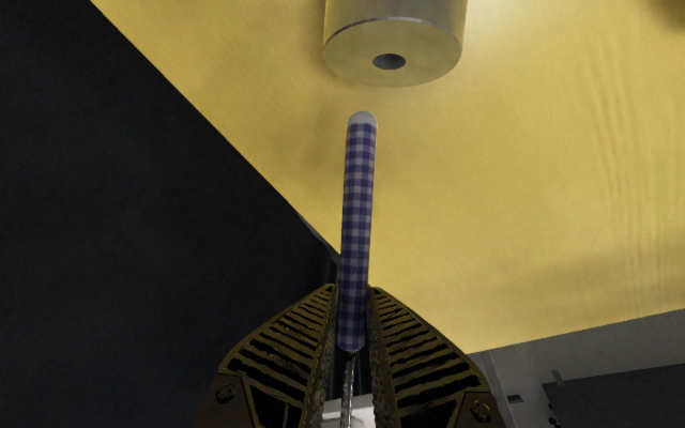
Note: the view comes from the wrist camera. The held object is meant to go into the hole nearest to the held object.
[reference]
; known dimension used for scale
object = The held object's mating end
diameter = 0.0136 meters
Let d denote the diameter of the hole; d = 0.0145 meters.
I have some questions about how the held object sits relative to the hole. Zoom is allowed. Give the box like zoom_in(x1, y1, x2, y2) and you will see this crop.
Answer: zoom_in(280, 20, 480, 220)
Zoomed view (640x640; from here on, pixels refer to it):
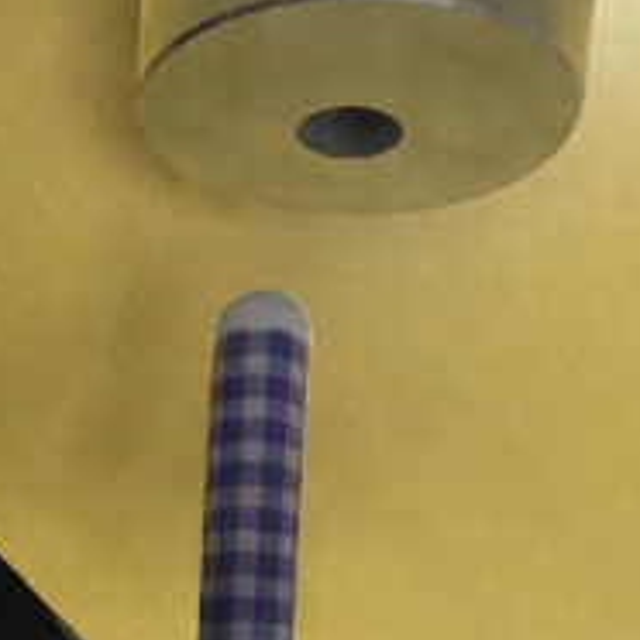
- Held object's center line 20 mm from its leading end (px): [255, 434]
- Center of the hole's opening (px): [349, 134]
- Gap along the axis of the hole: 23.0 mm
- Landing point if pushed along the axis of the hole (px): [278, 122]
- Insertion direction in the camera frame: [0.08, -0.99, -0.09]
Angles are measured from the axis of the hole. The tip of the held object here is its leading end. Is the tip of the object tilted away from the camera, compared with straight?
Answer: Yes
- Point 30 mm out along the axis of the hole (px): [329, 356]
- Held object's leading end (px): [263, 296]
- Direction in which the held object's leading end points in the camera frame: [0.06, -0.99, 0.15]
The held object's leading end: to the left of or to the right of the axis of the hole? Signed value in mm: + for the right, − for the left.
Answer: -9.7
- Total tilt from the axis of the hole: 14°
